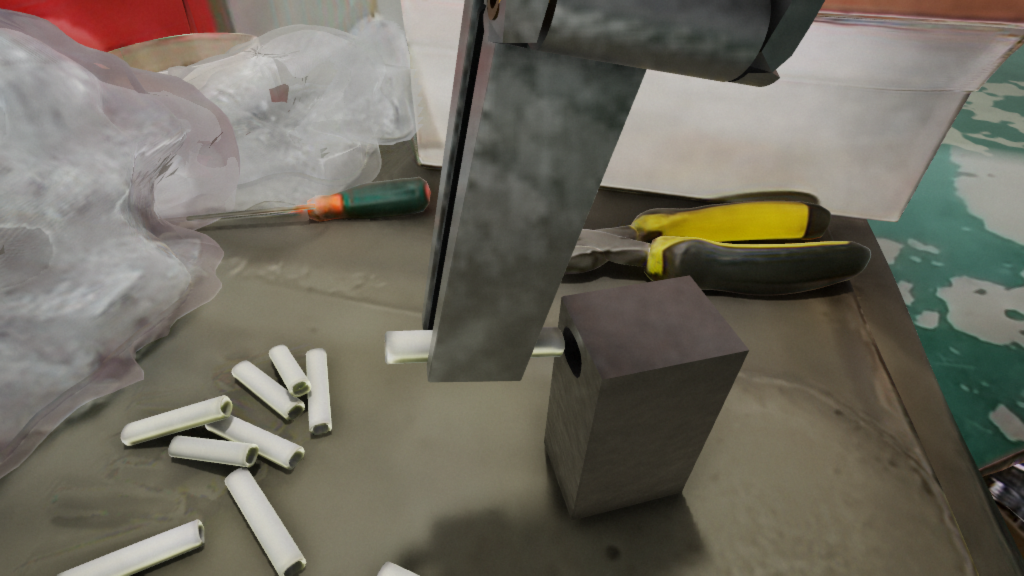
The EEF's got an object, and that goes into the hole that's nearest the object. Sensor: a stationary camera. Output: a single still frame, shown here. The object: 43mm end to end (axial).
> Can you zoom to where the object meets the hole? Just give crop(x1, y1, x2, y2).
crop(480, 270, 640, 430)
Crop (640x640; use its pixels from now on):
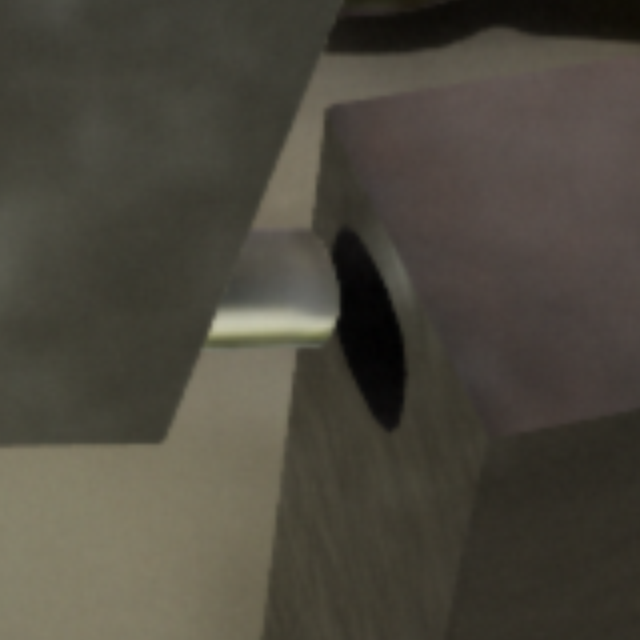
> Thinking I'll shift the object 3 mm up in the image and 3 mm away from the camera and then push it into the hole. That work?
Not yet. That move goes the wrong way. Swing the object's tail end 8 degrees down in the image and 5 degrees away from the camera, pivoting on its leading end. Shift the object 3 mm down in the image and 3 mm away from the camera. Then guide it straight in.
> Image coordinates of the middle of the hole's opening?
(366, 327)
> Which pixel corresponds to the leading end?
(320, 285)
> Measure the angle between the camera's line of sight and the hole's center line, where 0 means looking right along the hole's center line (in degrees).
73 degrees
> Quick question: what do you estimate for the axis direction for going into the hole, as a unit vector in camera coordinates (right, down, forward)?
[0.97, -0.15, 0.21]
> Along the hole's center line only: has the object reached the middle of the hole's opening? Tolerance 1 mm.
No
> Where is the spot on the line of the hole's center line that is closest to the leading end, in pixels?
(316, 337)
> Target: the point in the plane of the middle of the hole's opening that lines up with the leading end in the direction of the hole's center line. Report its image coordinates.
(370, 276)
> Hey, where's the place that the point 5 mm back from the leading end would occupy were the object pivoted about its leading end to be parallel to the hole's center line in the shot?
(243, 299)
